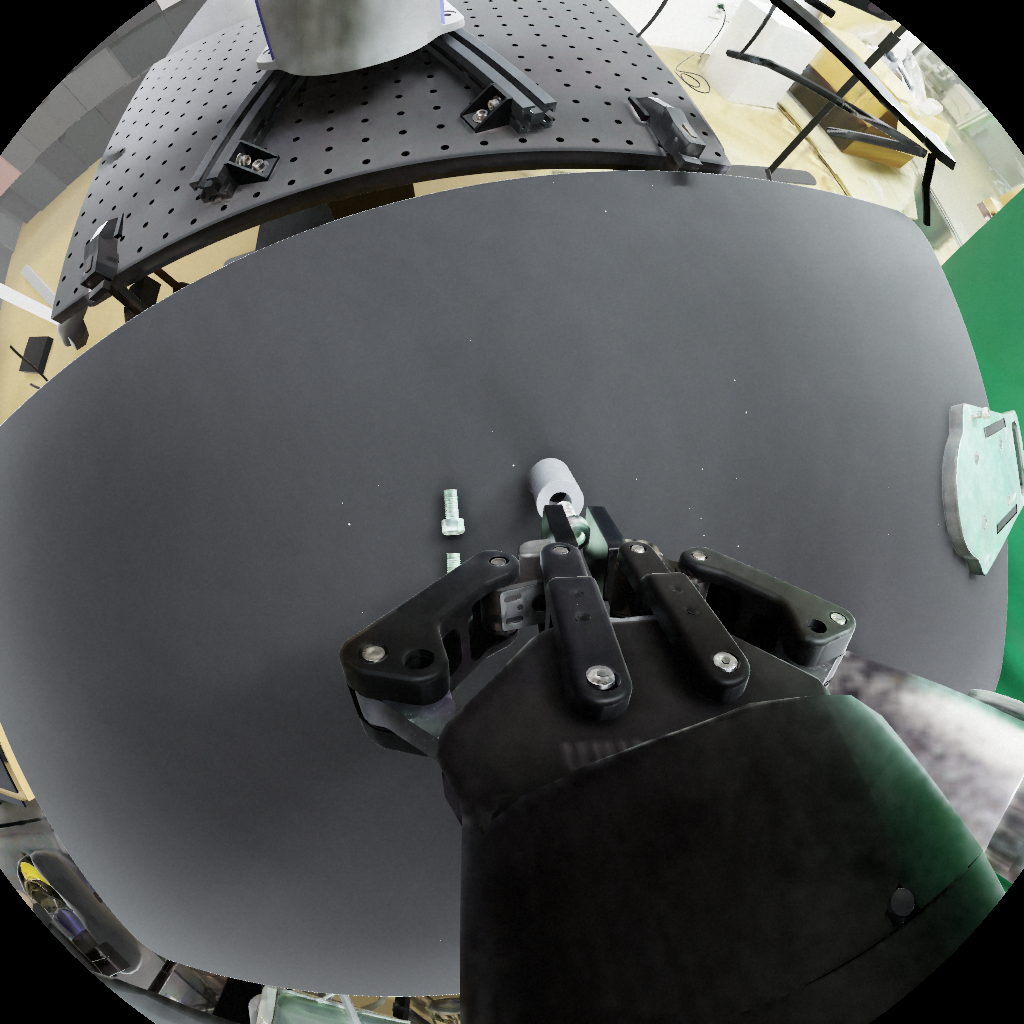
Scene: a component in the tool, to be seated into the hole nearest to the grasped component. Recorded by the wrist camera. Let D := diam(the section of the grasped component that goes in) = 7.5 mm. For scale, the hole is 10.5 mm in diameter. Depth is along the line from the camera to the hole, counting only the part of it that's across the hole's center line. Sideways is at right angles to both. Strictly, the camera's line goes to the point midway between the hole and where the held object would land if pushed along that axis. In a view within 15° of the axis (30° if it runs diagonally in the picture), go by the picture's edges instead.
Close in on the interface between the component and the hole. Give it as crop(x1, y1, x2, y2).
crop(500, 470, 600, 570)
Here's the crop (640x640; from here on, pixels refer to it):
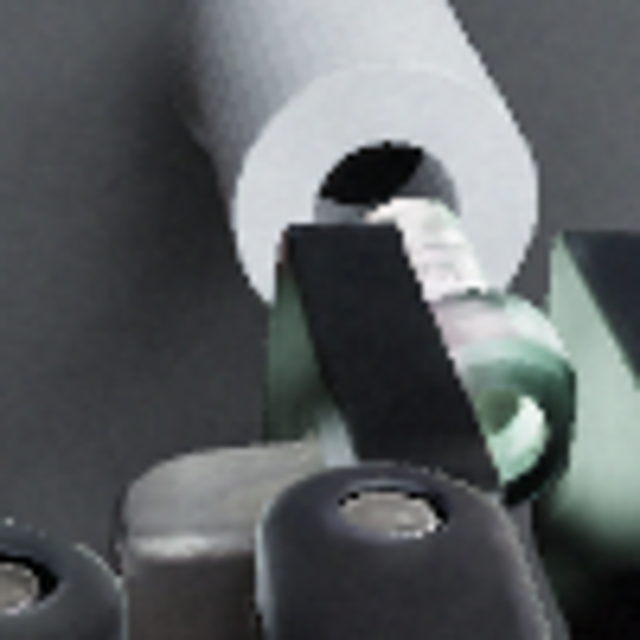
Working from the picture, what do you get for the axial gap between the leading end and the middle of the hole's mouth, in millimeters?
12.9
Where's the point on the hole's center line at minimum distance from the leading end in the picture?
(415, 282)
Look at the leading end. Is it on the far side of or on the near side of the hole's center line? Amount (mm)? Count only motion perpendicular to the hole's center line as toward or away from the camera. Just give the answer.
2.5 mm to the near side
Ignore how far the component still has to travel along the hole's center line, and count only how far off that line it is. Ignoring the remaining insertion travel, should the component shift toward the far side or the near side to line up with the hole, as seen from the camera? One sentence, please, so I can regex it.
It should shift toward the far side.
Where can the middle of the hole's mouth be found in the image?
(386, 211)
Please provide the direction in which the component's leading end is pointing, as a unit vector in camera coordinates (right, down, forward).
[-0.11, -0.47, 0.88]
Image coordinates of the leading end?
(406, 249)
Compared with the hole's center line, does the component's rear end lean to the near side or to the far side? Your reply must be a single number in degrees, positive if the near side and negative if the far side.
-6.3
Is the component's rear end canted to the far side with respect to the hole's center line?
Yes
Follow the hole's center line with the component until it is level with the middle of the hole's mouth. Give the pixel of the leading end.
(378, 179)
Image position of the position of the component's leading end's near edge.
(388, 203)
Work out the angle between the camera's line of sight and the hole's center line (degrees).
23.5
